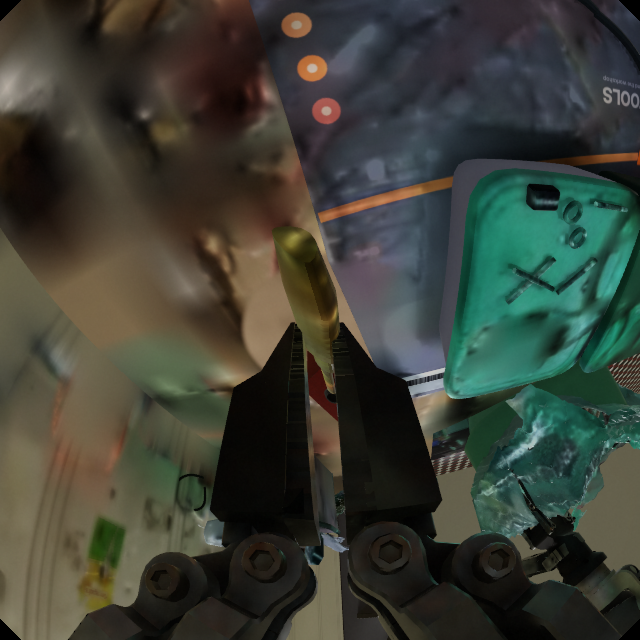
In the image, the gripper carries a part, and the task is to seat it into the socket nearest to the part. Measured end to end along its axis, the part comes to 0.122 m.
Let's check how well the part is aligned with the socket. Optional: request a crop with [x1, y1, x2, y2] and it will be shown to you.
[290, 340, 390, 440]
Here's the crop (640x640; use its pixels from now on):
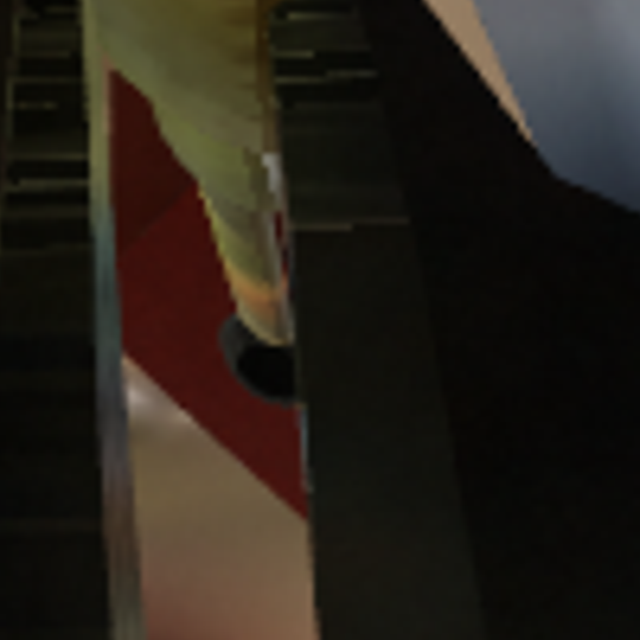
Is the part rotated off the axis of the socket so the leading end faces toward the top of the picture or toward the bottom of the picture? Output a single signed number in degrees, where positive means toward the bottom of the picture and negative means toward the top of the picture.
6
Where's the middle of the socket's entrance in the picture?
(268, 356)
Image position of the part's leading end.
(265, 316)
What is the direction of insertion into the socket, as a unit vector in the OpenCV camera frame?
[0.06, 0.33, 0.94]
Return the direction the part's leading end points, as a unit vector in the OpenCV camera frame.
[0.08, 0.42, 0.90]
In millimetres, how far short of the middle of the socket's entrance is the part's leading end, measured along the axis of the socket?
Unclear when looking along the axis: roughly 28 to 49 mm. A side view would help.
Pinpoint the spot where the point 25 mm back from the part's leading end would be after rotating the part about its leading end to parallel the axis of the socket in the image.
(259, 280)
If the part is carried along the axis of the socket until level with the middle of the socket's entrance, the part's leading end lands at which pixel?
(271, 352)
